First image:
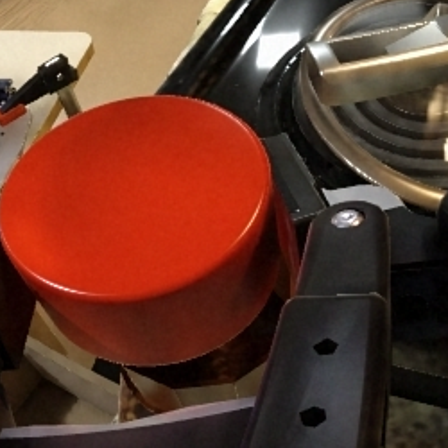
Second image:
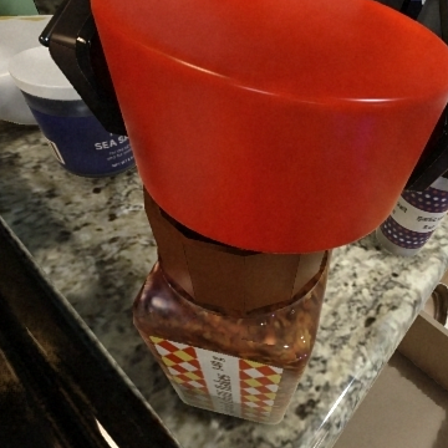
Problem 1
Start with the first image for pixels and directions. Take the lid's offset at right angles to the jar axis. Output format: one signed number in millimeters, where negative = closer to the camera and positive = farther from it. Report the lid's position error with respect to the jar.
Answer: 5

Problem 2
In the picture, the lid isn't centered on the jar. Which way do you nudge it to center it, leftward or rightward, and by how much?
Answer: Rightward, 7 mm

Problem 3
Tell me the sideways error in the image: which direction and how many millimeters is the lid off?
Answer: Left, 7 mm
